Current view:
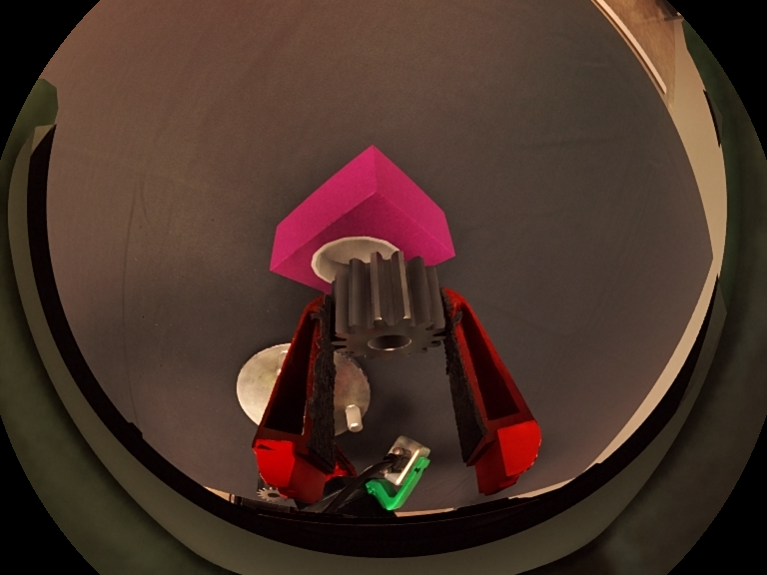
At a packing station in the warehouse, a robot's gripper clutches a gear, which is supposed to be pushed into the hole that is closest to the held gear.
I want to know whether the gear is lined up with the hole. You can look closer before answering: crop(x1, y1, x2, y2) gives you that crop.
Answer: crop(280, 40, 650, 410)
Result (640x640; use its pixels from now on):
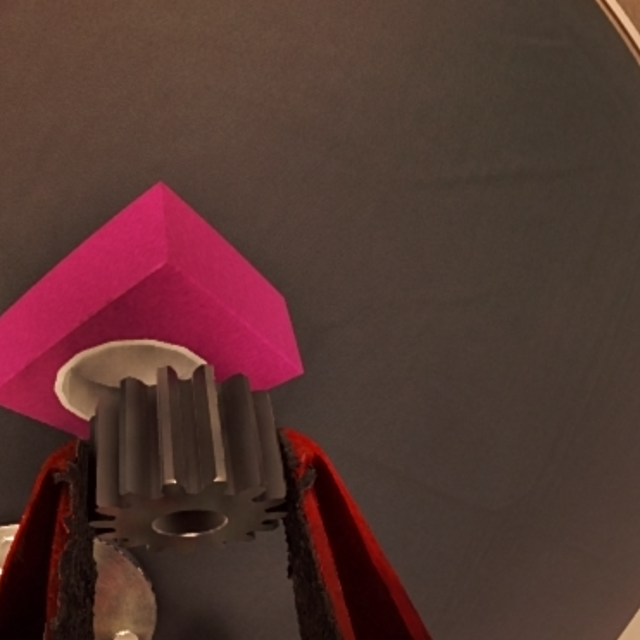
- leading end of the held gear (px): (182, 420)
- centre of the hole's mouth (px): (134, 389)
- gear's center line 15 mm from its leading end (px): (186, 479)
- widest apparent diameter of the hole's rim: 146 px
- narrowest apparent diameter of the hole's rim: 79 px
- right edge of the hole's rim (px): (207, 385)
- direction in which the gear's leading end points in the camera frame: [-0.06, -0.85, 0.53]
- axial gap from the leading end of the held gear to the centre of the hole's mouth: 28.4 mm

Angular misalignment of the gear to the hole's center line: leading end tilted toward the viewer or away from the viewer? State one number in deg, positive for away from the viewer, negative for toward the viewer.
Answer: 4

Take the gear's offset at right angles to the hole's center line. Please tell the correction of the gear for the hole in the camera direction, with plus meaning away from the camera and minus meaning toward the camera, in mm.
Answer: +29.5 mm

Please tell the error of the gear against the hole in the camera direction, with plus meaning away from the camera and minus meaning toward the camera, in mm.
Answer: -29.5 mm
